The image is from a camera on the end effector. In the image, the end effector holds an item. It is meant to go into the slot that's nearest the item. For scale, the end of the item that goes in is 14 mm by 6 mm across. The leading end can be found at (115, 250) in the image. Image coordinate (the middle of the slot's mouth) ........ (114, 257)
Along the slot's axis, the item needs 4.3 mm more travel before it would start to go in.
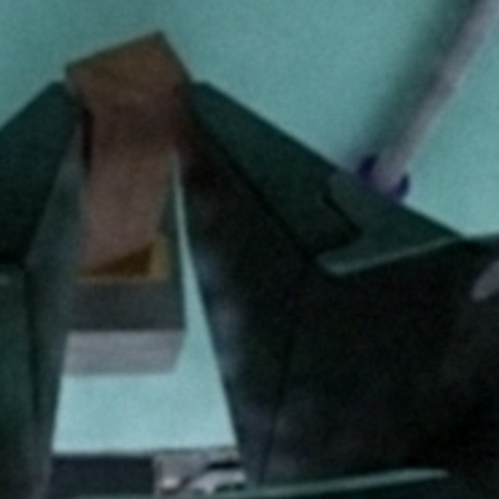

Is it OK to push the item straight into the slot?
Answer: Not yet. Turn the item 24° clockwise, as seen from its back end. Then guide it straight in.
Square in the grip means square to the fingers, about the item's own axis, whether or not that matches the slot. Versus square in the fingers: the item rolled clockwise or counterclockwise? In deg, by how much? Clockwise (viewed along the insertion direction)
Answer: counterclockwise, 24°
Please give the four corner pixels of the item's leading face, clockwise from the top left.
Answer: (75, 256), (145, 227), (154, 243), (84, 273)
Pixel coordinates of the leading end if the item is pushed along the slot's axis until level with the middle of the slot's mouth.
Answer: (114, 259)
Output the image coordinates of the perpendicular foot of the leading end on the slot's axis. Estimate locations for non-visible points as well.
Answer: (115, 248)
